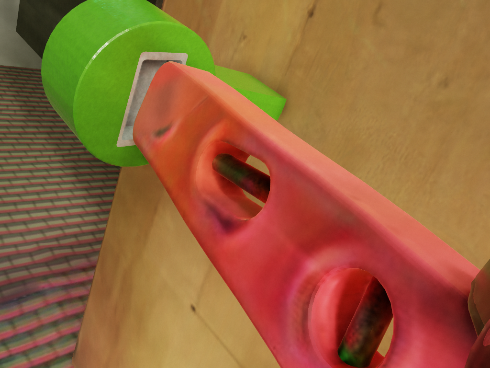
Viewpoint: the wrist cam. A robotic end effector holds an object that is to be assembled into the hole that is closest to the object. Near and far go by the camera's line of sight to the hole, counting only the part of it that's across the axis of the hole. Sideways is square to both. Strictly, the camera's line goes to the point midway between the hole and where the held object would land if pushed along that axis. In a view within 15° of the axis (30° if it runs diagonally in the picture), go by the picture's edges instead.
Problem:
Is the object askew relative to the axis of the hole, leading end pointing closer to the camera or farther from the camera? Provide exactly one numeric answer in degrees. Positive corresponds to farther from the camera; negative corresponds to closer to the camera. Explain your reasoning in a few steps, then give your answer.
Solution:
If it were straight, the object would be seen about 42° from end-on
It's seen about 28° from end-on
Its back end leans 42 - 28 = 14° closer to the camera, so its leading end points farther from the camera
Answer: 14
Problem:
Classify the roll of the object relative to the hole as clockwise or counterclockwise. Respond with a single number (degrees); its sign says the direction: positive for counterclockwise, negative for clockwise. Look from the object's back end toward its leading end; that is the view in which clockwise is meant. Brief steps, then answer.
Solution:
Across its leading end, its midline runs from [151, 126] to [176, 71]
Matched to the hole, that would run from [156, 128] to [171, 69]
So it's rolled about 10° clockwise
Answer: -10
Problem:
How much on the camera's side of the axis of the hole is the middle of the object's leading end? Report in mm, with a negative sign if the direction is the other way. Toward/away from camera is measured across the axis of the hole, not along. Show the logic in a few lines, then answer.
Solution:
Leading end at [163, 99], hole at [151, 100]
Gap along the axis ≈ 16.3 mm
Pushed straight in, it lands at [144, 82]
Its miss has a component of 17.2 px closer to the camera
Scale that way ≈ 1.79 px/mm
Offset = 17.2 / 1.79 = 9.6 mm
Answer: 9.6
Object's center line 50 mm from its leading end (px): [213, 152]
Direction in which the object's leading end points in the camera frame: [-0.47, -0.49, 0.73]
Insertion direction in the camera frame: [-0.62, -0.56, 0.56]
